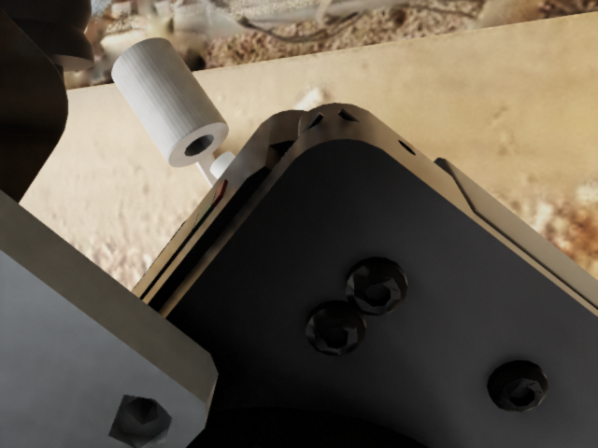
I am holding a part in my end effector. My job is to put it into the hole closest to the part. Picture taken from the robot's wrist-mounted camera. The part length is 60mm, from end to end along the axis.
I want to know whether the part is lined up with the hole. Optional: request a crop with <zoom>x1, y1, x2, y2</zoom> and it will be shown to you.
<zoom>150, 110, 250, 210</zoom>
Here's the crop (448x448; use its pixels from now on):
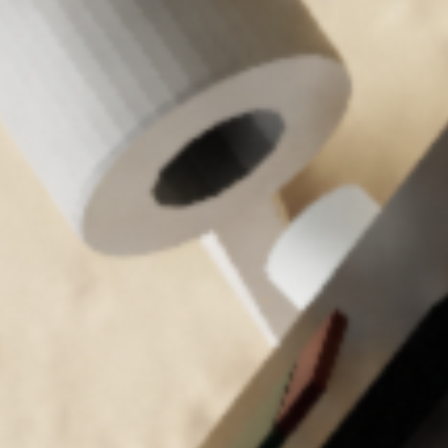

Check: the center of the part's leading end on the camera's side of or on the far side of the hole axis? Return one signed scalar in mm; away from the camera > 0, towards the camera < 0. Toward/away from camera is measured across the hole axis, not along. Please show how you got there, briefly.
Leading end at [315, 233], hole at [219, 159]
Gap along the axis ≈ 5.7 mm
Pushed straight in, it lands at [266, 161]
Its miss has a component of 28.4 px away from the camera
Scale that way ≈ 6.42 px/mm
Offset = 28.4 / 6.42 = 4.4 mm
Answer: 4.4

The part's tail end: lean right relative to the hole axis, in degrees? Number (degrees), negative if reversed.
10
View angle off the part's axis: 69°
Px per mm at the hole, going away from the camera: 6.6
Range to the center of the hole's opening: 17.3 cm
